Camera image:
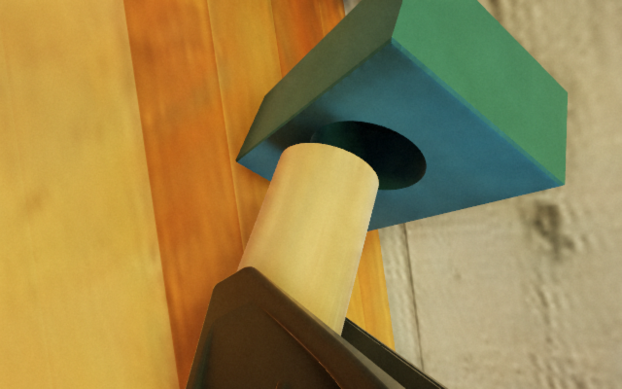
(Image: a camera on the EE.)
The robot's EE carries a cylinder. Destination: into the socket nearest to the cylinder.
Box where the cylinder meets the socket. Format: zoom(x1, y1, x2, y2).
zoom(210, 50, 520, 360)
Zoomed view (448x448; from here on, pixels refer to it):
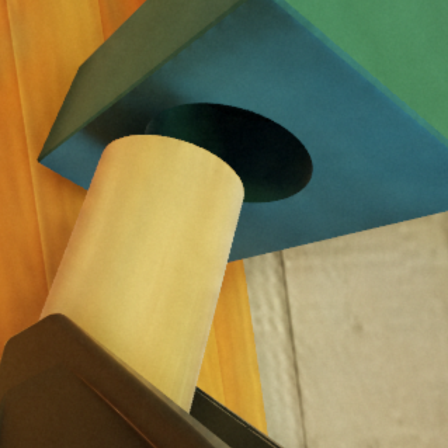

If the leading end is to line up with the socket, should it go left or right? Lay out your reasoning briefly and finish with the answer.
Leading end at (172, 176), socket at (225, 158)
Gap along the axis ≈ 6.0 mm
Pushed straight in, it lands at (180, 151)
Its miss has a component of 45.2 px left
Scale that way ≈ 5.04 px/mm
Offset = 45.2 / 5.04 = 9.0 mm
Answer: right

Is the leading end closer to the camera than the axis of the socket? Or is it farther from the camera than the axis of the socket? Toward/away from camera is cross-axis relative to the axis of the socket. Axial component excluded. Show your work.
Leading end at (172, 176), socket at (225, 158)
Gap along the axis ≈ 6.0 mm
Pushed straight in, it lands at (180, 151)
Its miss has a component of 6.2 px farther from the camera
Scale that way ≈ 2.68 px/mm
Offset = 6.2 / 2.68 = 2.3 mm
Answer: farther

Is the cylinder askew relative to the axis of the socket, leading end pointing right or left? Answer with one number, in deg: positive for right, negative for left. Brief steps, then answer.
Leading end at (172, 176)
30 mm back along its center line: (126, 320)
If it were straight, that would be at (125, 318)
The difference has a component of 1.7 px right
At about 5.7 px/mm, that's 1.7 / 5.7 = 0.3 mm
Its back end leans asin(0.3 / 30) = 1° that way, so its leading end points left
Answer: -1

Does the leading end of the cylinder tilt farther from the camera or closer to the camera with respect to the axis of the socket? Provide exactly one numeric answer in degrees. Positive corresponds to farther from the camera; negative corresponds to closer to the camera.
-1

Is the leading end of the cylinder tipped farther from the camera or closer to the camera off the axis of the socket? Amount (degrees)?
closer, 1 degree

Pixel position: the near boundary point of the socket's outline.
(244, 109)

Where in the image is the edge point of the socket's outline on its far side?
(211, 196)

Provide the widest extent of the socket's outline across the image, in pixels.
172 px

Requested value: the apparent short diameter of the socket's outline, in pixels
93 px

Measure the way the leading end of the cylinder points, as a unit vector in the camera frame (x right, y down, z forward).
[0.29, -0.87, 0.41]

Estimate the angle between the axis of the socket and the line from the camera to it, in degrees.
58 degrees

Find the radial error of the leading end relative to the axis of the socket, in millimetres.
9.3 mm
